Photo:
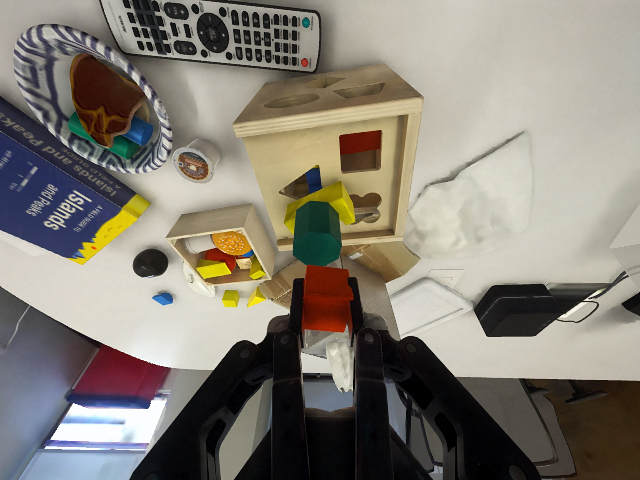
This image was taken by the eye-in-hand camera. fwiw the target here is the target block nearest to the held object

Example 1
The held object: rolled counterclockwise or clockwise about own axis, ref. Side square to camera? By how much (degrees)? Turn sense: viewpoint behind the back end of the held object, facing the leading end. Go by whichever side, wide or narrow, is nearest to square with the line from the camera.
10° clockwise
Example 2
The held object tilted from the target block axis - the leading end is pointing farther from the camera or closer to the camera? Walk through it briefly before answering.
If it were straight, the held object would be seen about 54° from end-on
It's seen about 41° from end-on
Its back end leans 54 - 41 = 13° closer to the camera, so its leading end points farther from the camera
Answer: farther
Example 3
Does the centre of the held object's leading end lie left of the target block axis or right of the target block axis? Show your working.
Leading end at (324, 283), target block at (316, 250)
Gap along the axis ≈ 29.1 mm
Pushed straight on, it lands at (324, 253)
Its miss has a component of 7.6 px right
Scale that way ≈ 1.27 px/mm
Offset = 7.6 / 1.27 = 6.0 mm
Answer: right
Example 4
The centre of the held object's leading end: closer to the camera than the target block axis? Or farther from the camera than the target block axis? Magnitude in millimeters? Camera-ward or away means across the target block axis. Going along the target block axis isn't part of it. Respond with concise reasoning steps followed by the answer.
Leading end at (324, 283), target block at (316, 250)
Gap along the axis ≈ 29.1 mm
Pushed straight on, it lands at (324, 253)
Its miss has a component of 2.0 px farther from the camera
Scale that way ≈ 0.87 px/mm
Offset = 2.0 / 0.87 = 2.3 mm
Answer: 2.3 mm farther
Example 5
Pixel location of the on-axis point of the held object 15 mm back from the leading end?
(325, 298)
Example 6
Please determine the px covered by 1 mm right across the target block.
1.3
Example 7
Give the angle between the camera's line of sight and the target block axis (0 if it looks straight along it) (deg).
47
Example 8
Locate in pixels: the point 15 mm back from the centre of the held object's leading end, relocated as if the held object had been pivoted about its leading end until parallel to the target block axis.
(324, 302)
